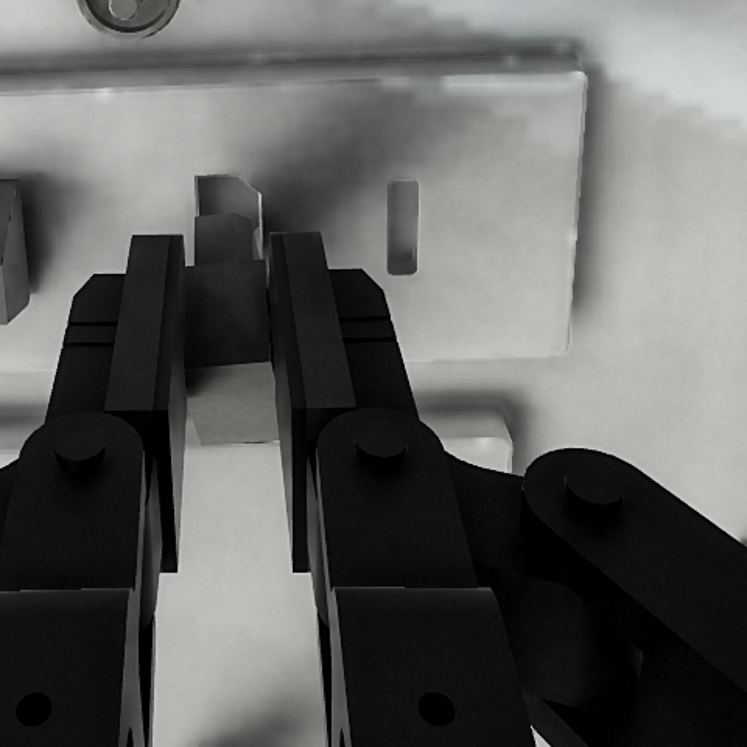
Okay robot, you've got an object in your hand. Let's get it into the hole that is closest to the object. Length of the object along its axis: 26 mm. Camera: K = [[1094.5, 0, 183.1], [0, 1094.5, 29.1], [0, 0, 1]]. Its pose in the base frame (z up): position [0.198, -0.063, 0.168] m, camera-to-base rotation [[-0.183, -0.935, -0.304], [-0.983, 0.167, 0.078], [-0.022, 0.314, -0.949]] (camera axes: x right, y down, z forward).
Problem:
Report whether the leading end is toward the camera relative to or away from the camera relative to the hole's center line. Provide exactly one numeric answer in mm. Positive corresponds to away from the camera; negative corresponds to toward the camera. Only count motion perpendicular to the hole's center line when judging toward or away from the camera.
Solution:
-0.3
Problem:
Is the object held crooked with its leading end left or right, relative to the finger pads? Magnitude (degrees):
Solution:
0 degrees
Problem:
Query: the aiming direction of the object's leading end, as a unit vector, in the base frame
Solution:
[0.41, -0.06, -0.91]
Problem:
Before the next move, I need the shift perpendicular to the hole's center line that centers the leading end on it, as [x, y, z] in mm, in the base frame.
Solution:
[-0.3, 0.0, 0.0]
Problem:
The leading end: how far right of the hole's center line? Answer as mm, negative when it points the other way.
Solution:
0.0
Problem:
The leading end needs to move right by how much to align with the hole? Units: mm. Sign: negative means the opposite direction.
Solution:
0.0
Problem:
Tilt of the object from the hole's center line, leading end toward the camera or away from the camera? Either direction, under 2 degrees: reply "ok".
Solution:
toward
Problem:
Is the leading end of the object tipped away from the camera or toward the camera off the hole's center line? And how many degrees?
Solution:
toward, 25 degrees
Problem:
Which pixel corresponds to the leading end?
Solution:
[230, 247]
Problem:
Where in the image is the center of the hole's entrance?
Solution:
[229, 228]
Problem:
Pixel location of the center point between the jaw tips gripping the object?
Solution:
[228, 323]
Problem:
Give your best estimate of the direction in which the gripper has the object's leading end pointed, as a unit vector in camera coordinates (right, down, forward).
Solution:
[0.01, -0.68, 0.73]
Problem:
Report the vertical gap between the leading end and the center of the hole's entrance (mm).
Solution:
6.2 mm
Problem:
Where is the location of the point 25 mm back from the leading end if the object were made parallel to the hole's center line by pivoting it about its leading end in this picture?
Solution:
[233, 344]
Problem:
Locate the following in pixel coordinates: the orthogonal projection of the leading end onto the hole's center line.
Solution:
[230, 248]
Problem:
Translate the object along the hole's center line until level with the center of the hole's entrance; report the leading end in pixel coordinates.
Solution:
[229, 227]
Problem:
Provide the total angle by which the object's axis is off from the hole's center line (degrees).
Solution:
25 degrees
